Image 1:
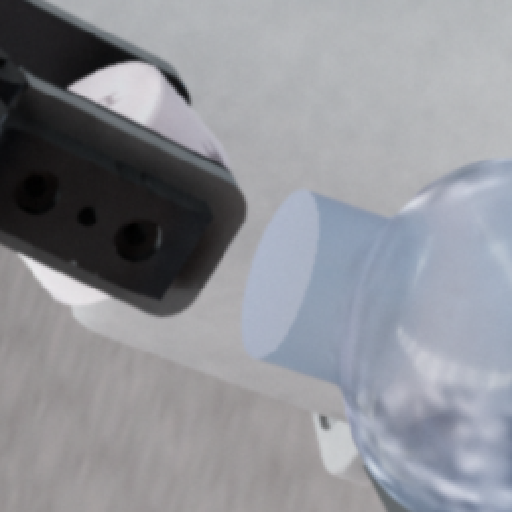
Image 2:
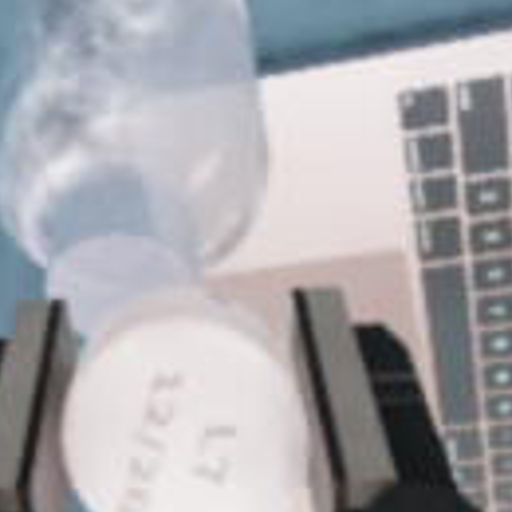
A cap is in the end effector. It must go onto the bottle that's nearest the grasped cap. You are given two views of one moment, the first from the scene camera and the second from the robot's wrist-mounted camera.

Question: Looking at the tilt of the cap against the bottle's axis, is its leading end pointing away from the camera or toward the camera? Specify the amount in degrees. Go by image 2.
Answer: away, 30.5 degrees
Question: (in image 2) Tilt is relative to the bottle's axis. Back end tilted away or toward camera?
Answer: toward
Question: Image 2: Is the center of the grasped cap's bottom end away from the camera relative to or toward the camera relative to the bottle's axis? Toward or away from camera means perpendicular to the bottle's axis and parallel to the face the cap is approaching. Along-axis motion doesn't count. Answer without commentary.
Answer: toward
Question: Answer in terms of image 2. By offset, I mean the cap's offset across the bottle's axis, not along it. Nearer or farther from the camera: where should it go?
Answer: farther
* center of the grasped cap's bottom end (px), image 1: [139, 223]
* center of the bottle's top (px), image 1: [279, 273]
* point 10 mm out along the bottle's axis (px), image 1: [218, 254]
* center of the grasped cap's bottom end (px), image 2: [184, 396]
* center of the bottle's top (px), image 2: [120, 291]
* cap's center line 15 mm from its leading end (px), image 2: [182, 437]
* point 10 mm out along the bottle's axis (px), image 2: [118, 335]
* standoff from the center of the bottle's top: 27 mm
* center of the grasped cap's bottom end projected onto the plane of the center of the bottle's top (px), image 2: [181, 267]
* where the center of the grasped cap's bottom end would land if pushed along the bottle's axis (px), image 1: [308, 274]
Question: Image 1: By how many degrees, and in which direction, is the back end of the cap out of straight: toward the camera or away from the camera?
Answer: 11.2°, toward the camera
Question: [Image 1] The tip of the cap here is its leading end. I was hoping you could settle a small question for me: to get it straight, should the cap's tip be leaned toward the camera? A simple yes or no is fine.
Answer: Yes
